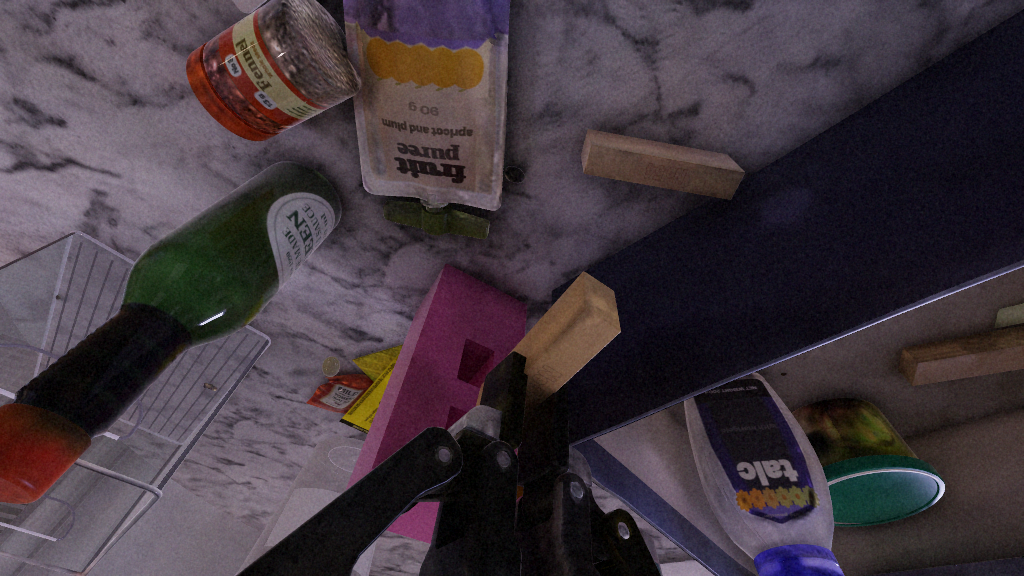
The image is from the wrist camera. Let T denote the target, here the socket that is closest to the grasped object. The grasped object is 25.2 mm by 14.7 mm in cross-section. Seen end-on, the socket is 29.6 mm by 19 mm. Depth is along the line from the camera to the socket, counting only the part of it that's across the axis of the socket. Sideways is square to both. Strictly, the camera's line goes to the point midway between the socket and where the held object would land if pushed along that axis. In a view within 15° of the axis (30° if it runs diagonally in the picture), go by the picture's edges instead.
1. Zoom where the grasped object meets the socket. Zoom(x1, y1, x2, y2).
zoom(360, 200, 630, 470)
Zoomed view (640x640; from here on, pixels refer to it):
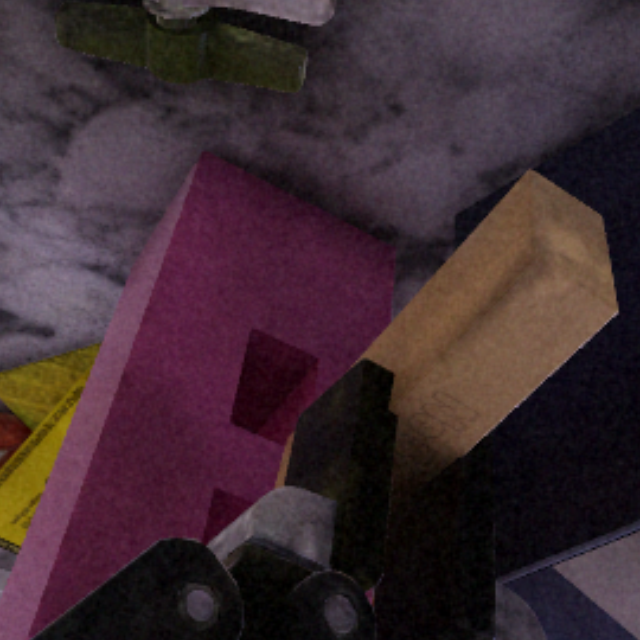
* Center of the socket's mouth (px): (243, 568)
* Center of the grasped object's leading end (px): (307, 505)
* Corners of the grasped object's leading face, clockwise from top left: (286, 437), (349, 472), (330, 580), (259, 543)
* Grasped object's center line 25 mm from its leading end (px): (381, 429)
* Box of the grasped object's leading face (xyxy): [259, 437, 349, 580]
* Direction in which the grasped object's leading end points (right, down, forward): [-0.54, 0.68, 0.50]
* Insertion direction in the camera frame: [-0.51, 0.66, 0.56]
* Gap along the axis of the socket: 22 mm
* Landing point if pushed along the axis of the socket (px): (254, 559)
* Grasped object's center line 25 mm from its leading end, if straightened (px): (377, 434)
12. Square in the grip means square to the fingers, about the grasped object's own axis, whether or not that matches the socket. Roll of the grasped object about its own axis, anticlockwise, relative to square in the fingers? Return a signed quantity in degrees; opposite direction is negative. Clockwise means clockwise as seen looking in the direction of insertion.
-6
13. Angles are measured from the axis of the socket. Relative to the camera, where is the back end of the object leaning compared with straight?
Away from the camera
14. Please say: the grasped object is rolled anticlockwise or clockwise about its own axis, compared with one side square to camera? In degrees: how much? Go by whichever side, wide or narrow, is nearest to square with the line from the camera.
25° anticlockwise
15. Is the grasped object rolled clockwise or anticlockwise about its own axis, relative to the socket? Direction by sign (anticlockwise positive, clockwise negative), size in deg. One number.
-6
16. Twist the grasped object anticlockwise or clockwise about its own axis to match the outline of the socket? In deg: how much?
6° anticlockwise
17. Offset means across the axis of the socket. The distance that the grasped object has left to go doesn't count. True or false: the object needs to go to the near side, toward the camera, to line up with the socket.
True
